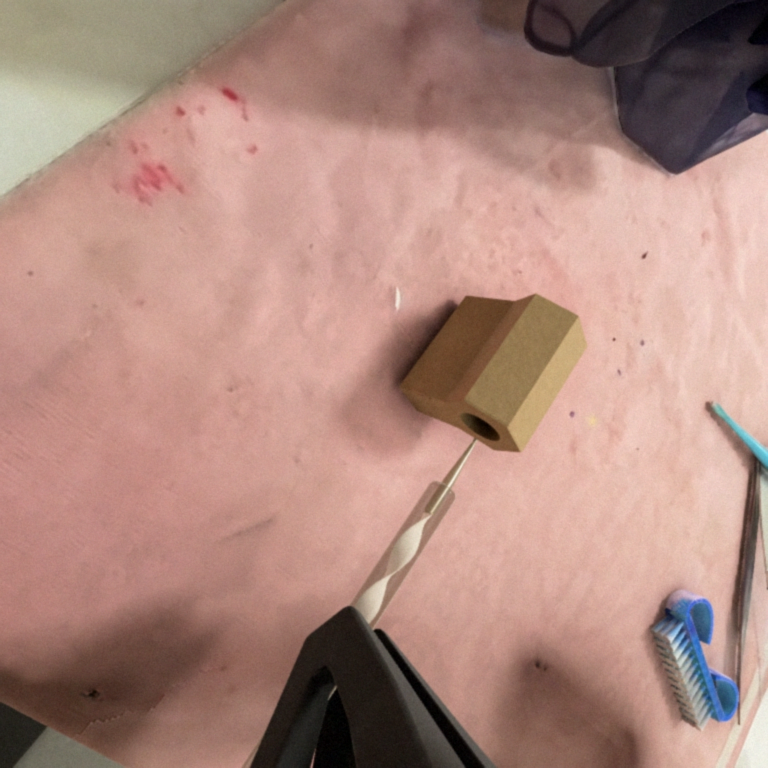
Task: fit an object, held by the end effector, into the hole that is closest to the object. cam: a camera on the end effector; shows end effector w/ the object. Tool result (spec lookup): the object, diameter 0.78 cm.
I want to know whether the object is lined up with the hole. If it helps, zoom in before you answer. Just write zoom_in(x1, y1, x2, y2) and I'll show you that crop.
zoom_in(390, 380, 540, 530)
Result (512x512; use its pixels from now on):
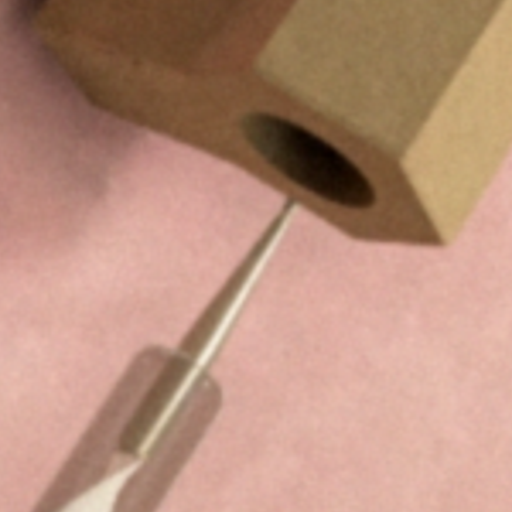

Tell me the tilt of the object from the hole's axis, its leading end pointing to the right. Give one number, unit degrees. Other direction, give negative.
0

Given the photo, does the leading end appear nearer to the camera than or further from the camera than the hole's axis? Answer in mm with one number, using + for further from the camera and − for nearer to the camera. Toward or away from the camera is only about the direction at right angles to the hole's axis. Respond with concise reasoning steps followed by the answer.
Leading end at (295, 199), hole at (306, 160)
Gap along the axis ≈ 4.9 mm
Pushed straight in, it lands at (327, 150)
Its miss has a component of 19.9 px nearer to the camera
Scale that way ≈ 4.0 px/mm
Offset = 19.9 / 4.0 = 5.0 mm
Answer: -5.0

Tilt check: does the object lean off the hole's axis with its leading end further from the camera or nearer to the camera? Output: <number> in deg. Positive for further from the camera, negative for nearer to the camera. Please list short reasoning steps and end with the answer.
If it were straight, the object would be seen about 72° from end-on
It's seen about 68° from end-on
Its rear end leans 72 - 68 = 4° nearer to the camera, so its leading end points further from the camera
Answer: 4
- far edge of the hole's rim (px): (293, 180)
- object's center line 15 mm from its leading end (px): (197, 351)
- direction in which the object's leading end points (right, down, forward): [0.57, -0.74, 0.36]
